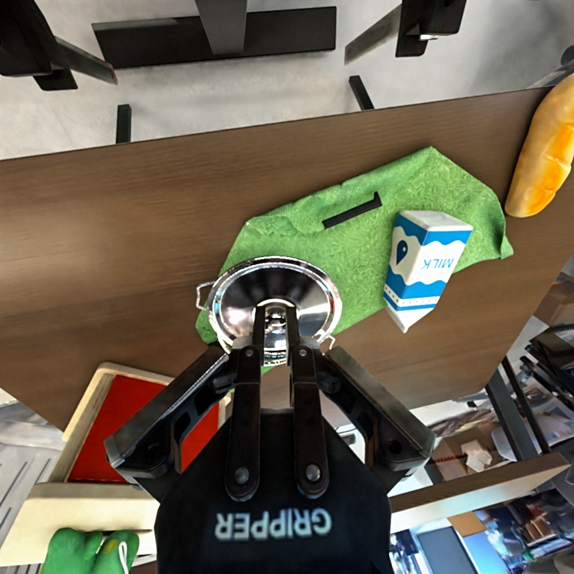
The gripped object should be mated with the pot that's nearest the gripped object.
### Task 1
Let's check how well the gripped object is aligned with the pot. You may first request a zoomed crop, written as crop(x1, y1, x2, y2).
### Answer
crop(120, 130, 420, 430)
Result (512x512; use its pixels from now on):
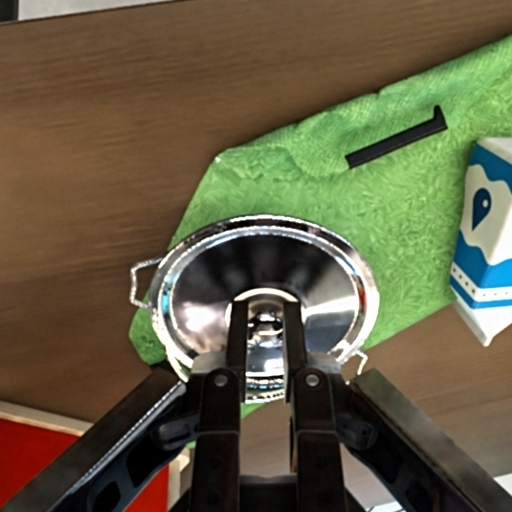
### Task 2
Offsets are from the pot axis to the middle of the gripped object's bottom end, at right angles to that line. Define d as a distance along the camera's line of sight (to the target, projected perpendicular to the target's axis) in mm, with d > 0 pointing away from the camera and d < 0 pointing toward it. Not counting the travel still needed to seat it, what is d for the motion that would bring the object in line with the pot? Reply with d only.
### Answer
30
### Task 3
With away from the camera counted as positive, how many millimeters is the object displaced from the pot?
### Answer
-30 mm
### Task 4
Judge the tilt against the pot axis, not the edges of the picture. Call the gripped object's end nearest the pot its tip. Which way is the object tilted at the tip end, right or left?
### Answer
Right
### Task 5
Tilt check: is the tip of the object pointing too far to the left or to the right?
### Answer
right
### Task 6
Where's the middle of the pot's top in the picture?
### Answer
(263, 340)
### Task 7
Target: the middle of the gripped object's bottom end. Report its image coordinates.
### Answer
(265, 311)
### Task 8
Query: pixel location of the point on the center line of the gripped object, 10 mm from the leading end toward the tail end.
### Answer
(265, 327)
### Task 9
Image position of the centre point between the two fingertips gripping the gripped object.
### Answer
(265, 315)
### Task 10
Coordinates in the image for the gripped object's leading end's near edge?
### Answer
(246, 213)
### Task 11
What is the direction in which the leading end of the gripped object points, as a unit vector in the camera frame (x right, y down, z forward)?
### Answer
[-0.04, -0.60, 0.80]
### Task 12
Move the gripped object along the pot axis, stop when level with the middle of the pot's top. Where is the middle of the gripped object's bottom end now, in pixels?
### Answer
(261, 293)
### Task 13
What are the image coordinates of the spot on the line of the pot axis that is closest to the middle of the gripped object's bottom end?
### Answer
(267, 359)
